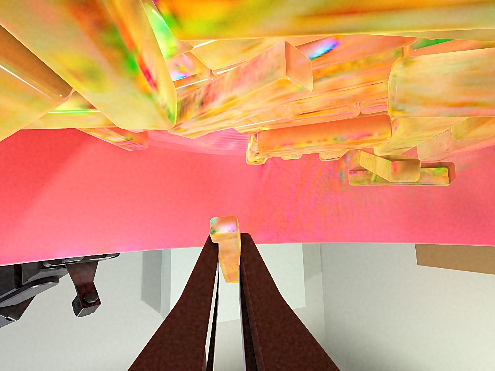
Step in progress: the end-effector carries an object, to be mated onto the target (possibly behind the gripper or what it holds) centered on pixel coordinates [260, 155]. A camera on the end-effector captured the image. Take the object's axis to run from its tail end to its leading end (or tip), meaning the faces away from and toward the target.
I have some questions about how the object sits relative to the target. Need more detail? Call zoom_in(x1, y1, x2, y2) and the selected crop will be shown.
zoom_in(80, 80, 340, 340)
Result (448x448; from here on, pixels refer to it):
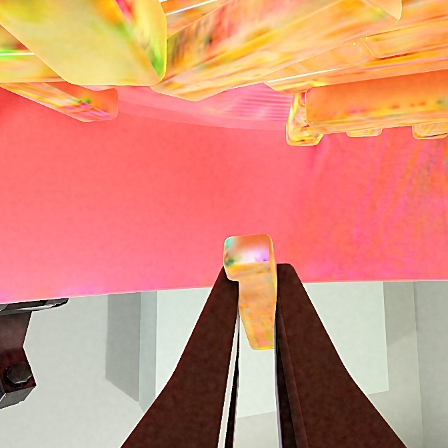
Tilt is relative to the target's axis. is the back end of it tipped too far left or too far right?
right
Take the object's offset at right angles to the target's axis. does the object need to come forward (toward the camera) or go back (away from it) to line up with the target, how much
back, 5 mm
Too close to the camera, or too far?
Too close.
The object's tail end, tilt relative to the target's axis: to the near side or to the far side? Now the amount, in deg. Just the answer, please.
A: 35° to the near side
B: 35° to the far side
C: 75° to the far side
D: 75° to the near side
A
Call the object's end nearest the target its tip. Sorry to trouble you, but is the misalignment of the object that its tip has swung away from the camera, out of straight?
Yes
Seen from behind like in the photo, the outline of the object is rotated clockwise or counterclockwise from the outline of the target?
counterclockwise
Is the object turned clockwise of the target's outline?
No.
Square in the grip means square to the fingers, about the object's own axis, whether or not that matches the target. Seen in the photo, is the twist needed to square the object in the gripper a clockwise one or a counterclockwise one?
It's a clockwise twist.
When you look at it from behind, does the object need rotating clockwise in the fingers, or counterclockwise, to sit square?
clockwise
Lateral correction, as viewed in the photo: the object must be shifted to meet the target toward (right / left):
Right
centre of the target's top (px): (310, 129)
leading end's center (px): (259, 283)
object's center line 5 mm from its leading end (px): (259, 303)
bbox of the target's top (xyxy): [286, 105, 341, 146]
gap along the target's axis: 35 mm
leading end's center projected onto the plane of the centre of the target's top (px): (256, 125)
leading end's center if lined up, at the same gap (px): (315, 280)
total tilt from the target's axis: 35°
